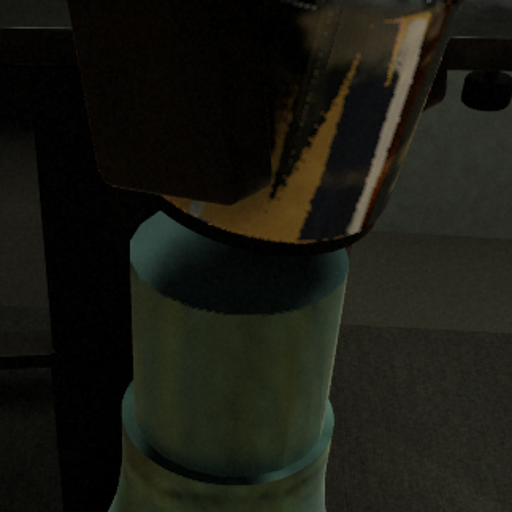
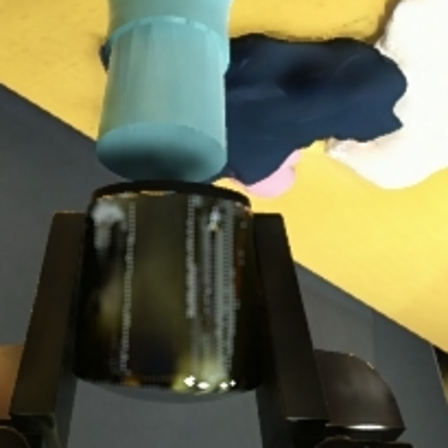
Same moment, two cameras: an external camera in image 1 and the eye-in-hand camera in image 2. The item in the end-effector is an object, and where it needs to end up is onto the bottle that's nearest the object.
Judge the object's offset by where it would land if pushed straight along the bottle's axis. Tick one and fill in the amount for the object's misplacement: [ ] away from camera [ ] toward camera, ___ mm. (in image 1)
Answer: Away from camera, 2.4 mm

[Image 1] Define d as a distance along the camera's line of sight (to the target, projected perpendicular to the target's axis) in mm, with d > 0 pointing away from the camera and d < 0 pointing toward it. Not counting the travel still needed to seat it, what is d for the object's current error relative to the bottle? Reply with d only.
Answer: 2.4

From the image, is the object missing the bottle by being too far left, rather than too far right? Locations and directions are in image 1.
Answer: No

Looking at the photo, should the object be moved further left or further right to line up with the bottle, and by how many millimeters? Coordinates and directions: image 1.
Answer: Further left, 1.4 mm

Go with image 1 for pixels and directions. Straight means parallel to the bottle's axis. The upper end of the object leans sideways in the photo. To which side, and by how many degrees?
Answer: Right, 7°

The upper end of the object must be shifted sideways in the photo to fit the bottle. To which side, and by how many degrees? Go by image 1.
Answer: Left, 7°

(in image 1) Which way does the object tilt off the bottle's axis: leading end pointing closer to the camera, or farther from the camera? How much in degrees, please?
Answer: 5° farther

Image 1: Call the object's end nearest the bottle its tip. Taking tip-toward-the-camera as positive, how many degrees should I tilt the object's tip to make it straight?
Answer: 5 degrees
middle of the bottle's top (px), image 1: (239,250)
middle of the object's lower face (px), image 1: (255,174)
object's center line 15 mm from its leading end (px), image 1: (279,72)
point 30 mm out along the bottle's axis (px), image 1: (256,36)
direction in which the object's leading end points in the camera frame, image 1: [-0.21, 0.61, 0.76]
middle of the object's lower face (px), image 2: (169,200)
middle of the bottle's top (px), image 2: (160,158)
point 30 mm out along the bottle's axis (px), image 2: (153,293)
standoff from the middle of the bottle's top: 10.6 mm
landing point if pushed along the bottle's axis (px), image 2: (171,158)
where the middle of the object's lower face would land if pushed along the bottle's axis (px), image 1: (249,242)

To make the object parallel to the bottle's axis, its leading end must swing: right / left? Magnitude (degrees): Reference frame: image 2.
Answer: 0°

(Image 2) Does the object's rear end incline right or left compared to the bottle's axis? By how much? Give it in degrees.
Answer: 0°
